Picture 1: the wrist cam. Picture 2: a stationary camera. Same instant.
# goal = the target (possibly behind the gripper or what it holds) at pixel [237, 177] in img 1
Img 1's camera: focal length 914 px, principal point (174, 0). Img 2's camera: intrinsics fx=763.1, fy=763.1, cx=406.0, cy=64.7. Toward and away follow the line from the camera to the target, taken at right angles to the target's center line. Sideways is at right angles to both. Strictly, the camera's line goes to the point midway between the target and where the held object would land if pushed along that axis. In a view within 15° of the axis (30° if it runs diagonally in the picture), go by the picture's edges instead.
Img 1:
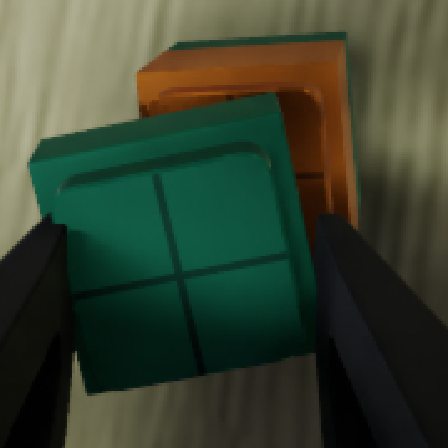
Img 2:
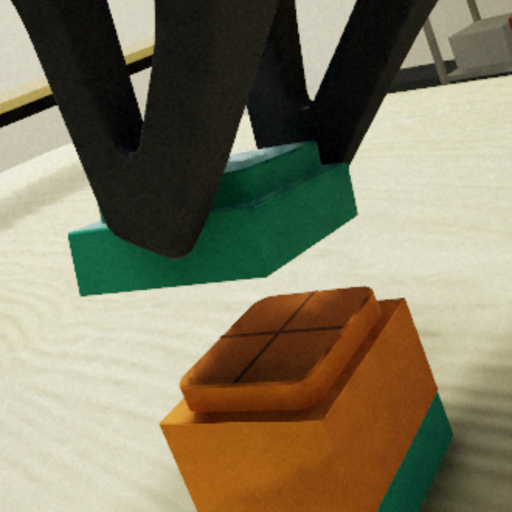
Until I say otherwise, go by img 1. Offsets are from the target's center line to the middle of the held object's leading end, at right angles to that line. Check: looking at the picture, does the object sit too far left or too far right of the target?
Too far left
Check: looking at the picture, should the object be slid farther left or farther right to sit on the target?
Farther right
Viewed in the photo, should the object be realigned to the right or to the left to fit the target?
Right
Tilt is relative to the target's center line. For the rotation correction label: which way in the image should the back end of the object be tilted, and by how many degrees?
Left, 11°
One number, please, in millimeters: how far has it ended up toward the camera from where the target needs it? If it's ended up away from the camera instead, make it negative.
-3.4 mm
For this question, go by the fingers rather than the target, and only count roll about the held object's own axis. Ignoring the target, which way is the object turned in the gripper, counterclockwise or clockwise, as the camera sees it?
It's turned counterclockwise in the gripper.
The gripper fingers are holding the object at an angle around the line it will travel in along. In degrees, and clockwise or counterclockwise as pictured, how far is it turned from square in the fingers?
12 degrees, counterclockwise
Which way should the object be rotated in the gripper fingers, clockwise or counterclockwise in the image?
Clockwise
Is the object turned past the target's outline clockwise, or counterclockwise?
counterclockwise
